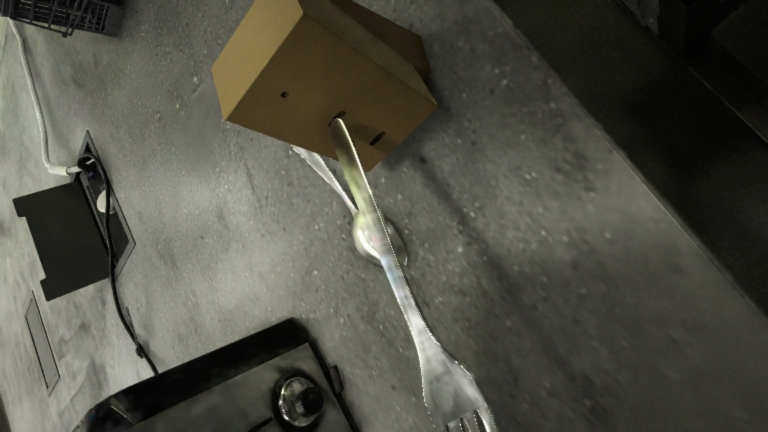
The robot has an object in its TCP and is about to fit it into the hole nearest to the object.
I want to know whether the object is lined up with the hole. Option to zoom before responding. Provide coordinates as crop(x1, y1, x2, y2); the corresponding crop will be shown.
crop(280, 70, 420, 210)
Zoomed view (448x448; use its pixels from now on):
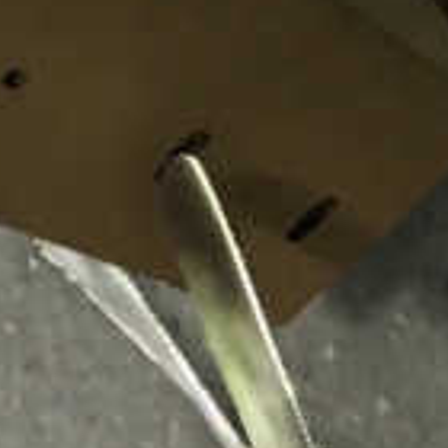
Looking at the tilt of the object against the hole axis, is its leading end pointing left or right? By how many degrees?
0 degrees
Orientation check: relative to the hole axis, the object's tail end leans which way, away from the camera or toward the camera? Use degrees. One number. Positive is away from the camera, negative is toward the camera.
-7
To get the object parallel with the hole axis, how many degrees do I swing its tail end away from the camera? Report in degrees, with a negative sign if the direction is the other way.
+7
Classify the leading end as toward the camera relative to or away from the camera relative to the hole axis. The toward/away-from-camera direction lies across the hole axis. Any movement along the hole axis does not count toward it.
Toward
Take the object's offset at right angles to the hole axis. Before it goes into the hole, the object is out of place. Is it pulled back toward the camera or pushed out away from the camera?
Pulled back
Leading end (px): (170, 165)
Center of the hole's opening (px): (181, 157)
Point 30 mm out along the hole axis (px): (238, 286)
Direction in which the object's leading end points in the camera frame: [-0.33, -0.74, 0.58]
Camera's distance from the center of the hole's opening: 22.6 cm
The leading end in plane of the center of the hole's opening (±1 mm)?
No
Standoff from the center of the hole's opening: 8 mm
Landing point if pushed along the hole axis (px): (156, 131)
